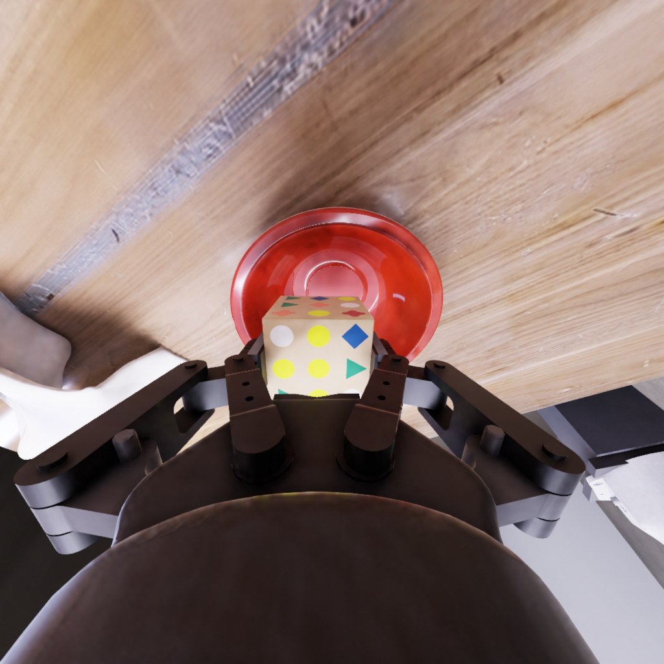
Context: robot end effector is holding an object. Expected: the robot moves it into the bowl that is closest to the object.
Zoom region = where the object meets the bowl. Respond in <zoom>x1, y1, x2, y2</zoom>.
<zoom>130, 70, 520, 460</zoom>
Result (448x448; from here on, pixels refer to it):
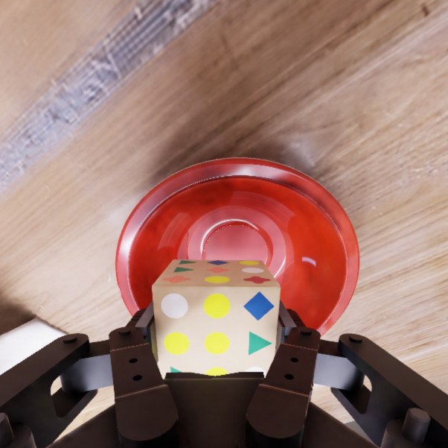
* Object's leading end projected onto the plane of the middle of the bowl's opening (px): (218, 291)
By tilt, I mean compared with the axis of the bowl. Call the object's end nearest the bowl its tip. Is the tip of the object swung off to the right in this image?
No.
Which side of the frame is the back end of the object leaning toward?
Right
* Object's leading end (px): (218, 301)
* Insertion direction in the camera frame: [-0.01, -0.61, 0.79]
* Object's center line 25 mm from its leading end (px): (217, 316)
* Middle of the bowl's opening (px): (237, 290)
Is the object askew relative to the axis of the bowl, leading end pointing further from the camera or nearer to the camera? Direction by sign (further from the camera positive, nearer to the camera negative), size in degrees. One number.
18
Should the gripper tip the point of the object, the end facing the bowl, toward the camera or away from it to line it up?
Toward the camera
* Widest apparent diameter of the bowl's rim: 218 px
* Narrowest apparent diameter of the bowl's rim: 182 px
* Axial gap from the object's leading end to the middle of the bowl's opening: 12 mm
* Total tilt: 18°
